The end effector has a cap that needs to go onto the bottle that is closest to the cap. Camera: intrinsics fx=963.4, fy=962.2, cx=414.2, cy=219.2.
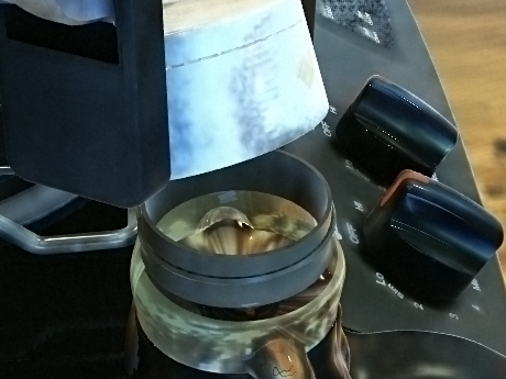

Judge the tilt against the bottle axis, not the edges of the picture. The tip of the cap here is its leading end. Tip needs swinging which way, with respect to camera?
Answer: Away from the camera.
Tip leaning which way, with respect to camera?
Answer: Toward the camera.
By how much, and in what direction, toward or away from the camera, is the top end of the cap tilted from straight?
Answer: 19° away from the camera
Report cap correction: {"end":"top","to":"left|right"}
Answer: {"end":"top","to":"right"}
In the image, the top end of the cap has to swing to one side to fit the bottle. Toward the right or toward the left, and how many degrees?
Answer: Toward the right, 13°
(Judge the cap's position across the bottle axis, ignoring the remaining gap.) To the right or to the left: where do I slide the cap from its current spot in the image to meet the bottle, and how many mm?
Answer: To the right, 6 mm
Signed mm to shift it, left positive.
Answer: -6 mm
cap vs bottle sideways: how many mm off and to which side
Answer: 6 mm, left
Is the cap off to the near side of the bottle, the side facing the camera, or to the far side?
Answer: near
